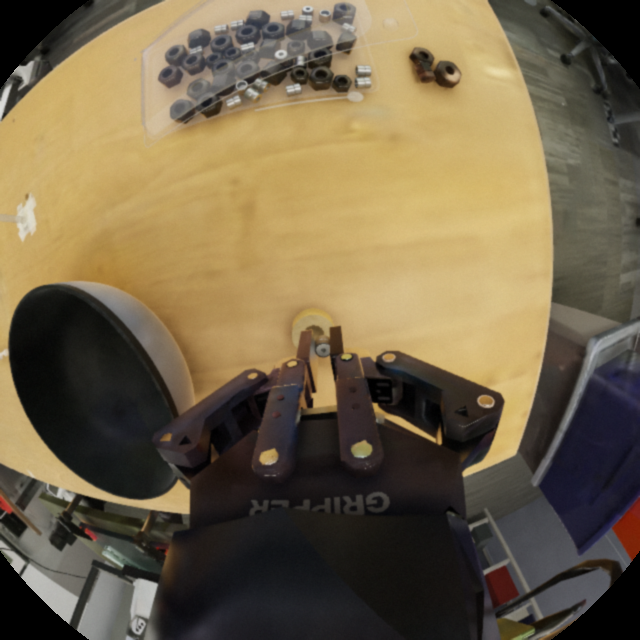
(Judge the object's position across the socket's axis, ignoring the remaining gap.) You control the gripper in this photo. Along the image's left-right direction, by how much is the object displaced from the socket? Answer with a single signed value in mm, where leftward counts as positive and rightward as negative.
-5.8 mm
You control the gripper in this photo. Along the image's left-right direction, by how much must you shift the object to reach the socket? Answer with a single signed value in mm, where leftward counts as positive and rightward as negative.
+5.8 mm
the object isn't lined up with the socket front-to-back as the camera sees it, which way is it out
forward, toward the camera
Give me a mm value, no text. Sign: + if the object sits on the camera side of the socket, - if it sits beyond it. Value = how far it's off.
3.9
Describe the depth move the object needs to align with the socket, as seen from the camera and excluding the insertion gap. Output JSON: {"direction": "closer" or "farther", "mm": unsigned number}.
{"direction": "farther", "mm": 3.9}
